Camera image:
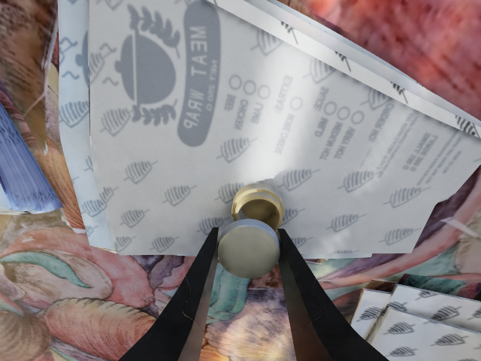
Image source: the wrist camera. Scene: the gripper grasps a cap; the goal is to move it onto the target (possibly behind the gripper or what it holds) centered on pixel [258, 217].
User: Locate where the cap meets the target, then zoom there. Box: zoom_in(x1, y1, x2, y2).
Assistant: zoom_in(190, 180, 310, 300)
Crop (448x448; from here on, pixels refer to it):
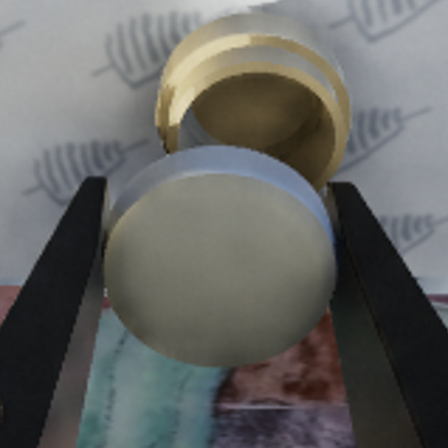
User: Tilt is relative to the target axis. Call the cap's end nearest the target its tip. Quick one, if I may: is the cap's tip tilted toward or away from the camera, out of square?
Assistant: Away
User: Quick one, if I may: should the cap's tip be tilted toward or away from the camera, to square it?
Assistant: Toward
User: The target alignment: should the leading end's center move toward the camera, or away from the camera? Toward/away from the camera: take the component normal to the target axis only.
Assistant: Toward
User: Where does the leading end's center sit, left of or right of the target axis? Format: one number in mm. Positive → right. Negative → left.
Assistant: -8
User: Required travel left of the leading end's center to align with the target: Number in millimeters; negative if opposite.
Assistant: -8
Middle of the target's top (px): (256, 141)
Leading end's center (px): (218, 243)
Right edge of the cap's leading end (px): (331, 238)
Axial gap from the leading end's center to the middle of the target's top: 14 mm
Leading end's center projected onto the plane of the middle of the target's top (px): (217, 191)
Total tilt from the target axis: 5.2°
